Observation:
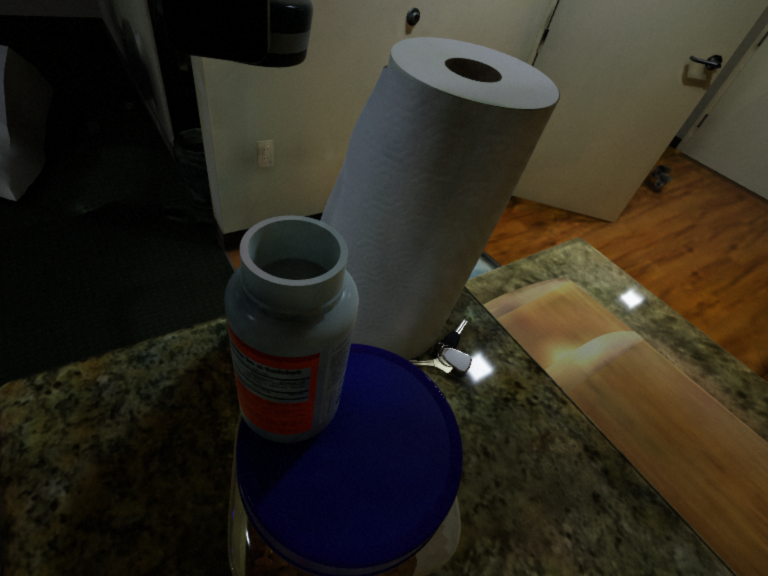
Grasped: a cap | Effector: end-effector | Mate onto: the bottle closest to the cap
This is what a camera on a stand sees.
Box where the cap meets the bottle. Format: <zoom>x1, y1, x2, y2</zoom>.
<zoom>60, 0, 450, 390</zoom>
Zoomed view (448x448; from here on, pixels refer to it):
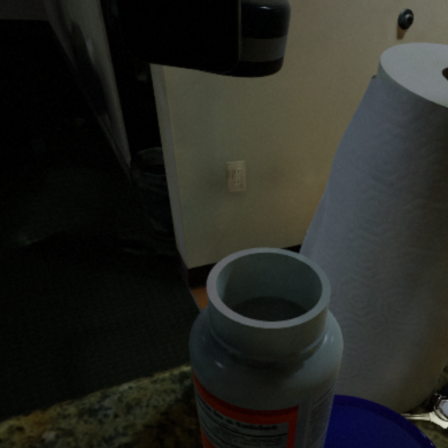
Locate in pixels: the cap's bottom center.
(200,42)
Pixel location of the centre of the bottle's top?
(270,284)
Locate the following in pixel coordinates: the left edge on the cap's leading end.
(108,17)
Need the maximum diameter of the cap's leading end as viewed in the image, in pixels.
181
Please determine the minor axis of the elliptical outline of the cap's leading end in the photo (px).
52
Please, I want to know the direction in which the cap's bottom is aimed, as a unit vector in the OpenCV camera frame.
[-0.30, 0.69, 0.66]
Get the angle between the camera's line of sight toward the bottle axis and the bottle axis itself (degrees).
49
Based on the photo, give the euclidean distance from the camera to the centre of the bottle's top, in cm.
14.5 cm
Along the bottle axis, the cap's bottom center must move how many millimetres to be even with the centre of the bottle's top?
56 mm
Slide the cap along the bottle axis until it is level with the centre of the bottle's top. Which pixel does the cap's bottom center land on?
(214,236)
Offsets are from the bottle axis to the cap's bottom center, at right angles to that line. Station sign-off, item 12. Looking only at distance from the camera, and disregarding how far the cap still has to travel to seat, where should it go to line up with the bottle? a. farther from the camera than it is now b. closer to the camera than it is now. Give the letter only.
b
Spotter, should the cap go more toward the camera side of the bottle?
Yes
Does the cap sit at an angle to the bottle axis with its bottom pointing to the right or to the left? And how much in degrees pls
8° left
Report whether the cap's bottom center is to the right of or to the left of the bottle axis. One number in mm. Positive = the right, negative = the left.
-16
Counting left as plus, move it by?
-16 mm
